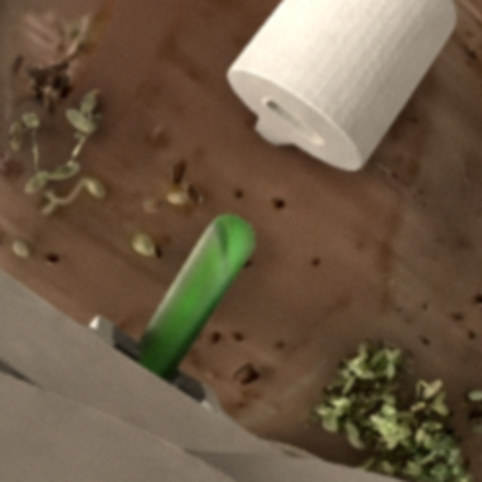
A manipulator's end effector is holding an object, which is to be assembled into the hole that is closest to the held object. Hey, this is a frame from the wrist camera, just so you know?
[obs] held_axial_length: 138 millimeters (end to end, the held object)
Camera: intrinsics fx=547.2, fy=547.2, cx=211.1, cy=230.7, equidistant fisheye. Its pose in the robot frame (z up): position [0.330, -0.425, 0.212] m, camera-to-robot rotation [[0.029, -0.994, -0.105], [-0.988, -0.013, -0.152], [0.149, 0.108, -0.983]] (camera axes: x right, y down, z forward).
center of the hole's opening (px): (293, 121)
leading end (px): (242, 220)
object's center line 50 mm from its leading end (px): (152, 359)
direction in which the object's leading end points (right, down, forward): [0.54, -0.83, 0.15]
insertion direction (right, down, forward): [0.59, -0.81, 0.00]
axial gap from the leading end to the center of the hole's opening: 33.9 mm
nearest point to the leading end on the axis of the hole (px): (228, 210)
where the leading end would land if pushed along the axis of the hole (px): (305, 132)

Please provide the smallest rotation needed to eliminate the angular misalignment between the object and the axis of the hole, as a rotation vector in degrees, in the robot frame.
[-5, -7, -1]

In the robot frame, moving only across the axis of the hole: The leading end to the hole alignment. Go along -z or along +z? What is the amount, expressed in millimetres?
+z, 0.5 mm

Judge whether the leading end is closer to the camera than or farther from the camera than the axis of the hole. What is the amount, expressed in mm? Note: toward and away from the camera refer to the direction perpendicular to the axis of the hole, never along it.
Hard to tell from this view: somewhere between 6.0 mm closer and 5.0 mm farther. I'd look again from closer, or from another side.

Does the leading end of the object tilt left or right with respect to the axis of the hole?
left

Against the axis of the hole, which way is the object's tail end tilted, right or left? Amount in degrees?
right, 3°

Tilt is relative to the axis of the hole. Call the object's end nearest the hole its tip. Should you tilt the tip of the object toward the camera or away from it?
toward

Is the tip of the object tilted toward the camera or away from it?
away

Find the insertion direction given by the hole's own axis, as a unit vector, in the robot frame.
[0.82, -0.57, 0.00]
